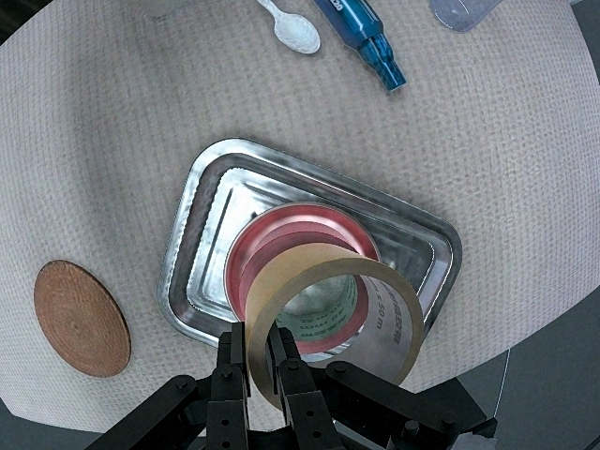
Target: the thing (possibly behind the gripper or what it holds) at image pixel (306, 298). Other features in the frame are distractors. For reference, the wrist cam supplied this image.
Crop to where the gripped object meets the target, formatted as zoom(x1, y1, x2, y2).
zoom(200, 150, 470, 420)
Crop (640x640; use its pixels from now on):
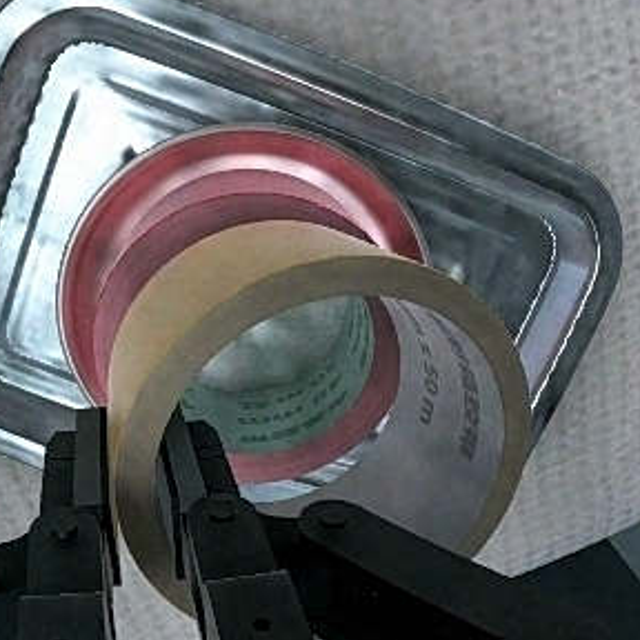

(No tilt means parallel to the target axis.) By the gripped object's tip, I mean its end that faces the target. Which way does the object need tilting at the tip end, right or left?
Right

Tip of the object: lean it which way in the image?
Right

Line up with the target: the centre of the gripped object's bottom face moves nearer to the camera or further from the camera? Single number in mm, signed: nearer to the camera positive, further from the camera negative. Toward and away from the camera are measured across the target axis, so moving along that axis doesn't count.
-1.0

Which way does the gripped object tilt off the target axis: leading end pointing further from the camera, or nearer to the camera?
Further

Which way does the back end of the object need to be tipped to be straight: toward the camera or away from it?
The back end needs to be tipped away from the camera.

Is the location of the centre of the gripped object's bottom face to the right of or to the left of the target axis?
Right

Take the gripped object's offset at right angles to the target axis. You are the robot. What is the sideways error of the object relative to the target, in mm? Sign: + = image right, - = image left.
+4.4 mm
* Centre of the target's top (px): (254, 352)
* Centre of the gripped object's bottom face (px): (274, 383)
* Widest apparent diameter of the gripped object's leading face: 324 px
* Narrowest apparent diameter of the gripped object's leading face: 293 px
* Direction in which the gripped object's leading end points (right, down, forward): [-0.19, -0.06, 0.98]
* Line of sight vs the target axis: 24°
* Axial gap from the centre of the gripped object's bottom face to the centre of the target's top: 25.7 mm
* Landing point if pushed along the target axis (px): (267, 347)
